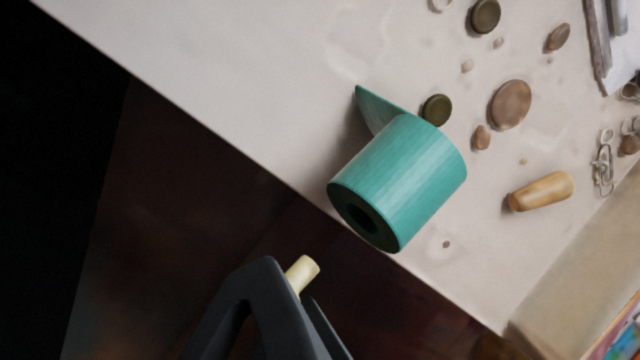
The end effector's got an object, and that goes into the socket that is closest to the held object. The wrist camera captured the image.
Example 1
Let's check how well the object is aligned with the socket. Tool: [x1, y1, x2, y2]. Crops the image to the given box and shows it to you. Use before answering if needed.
[280, 170, 430, 320]
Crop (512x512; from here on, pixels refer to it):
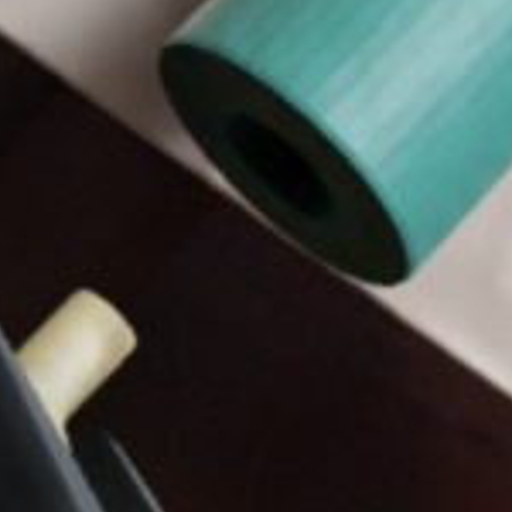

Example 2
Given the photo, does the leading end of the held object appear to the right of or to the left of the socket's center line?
left

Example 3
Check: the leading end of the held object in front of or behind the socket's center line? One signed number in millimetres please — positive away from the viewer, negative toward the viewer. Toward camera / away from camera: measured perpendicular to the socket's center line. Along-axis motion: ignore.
4.0

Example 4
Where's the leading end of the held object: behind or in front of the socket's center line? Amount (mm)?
4.0 mm behind
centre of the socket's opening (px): (279, 167)
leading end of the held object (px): (110, 314)
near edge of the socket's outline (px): (296, 150)
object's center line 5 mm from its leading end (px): (67, 357)
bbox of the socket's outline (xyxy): [224, 112, 336, 220]
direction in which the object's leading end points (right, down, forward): [0.68, -0.66, 0.33]
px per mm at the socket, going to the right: 12.2
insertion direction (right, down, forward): [0.68, -0.66, 0.31]
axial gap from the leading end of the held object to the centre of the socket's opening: 17.9 mm
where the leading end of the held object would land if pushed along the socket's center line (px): (256, 164)
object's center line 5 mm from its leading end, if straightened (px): (67, 358)
